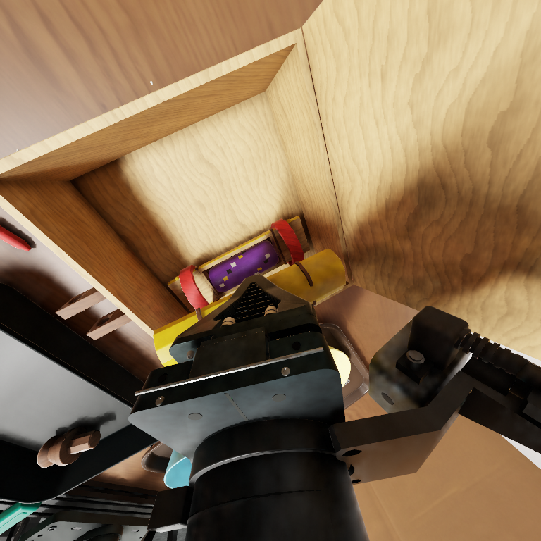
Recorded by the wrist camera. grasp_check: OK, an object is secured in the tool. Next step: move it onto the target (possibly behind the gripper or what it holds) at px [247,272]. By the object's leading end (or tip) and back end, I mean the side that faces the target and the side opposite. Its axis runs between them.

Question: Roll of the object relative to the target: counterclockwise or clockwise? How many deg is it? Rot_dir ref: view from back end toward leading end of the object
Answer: clockwise, 7 degrees

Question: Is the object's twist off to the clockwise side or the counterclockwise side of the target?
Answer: clockwise

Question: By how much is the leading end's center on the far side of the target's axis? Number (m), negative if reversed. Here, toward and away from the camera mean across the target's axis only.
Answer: +0.0117

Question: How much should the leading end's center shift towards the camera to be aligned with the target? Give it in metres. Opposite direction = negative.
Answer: +0.0117

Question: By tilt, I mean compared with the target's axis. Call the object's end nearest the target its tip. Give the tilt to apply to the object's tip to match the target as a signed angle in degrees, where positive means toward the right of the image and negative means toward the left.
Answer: +6°

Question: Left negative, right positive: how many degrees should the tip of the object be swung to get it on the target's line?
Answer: 6°
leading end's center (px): (258, 304)
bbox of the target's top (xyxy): [217, 254, 275, 289]
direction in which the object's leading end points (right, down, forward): [-0.39, -0.40, 0.83]
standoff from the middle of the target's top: 0.0401 m
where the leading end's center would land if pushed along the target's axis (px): (249, 281)
